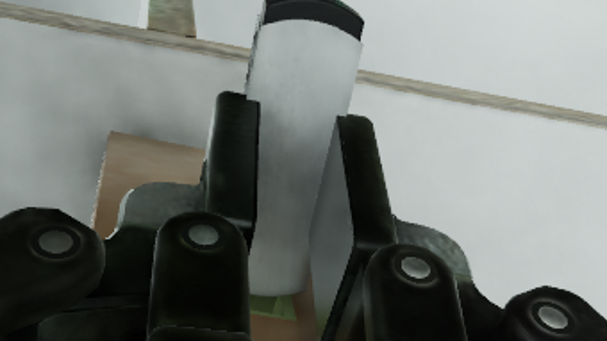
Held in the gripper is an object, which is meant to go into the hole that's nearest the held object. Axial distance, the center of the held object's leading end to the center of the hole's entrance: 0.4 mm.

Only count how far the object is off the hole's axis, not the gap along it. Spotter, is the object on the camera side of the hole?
No
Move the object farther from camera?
No
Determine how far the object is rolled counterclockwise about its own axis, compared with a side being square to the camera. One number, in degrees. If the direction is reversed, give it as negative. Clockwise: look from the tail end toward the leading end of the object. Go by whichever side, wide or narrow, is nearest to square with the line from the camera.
9
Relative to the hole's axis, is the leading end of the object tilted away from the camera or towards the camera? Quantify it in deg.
0 degrees
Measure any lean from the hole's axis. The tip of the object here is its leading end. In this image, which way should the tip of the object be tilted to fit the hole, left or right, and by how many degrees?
Left, 3 degrees
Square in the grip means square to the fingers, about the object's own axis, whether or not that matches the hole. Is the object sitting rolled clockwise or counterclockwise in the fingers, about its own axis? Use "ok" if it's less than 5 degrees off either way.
ok
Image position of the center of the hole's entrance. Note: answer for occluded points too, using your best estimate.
[233, 294]
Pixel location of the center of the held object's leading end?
[255, 292]
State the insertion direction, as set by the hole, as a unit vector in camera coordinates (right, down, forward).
[-0.24, 0.88, 0.40]
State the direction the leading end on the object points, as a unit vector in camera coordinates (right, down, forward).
[-0.19, 0.90, 0.39]
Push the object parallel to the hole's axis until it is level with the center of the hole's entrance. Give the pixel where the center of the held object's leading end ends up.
[255, 294]
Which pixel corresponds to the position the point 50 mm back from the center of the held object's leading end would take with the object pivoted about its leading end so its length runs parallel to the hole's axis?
[326, 35]
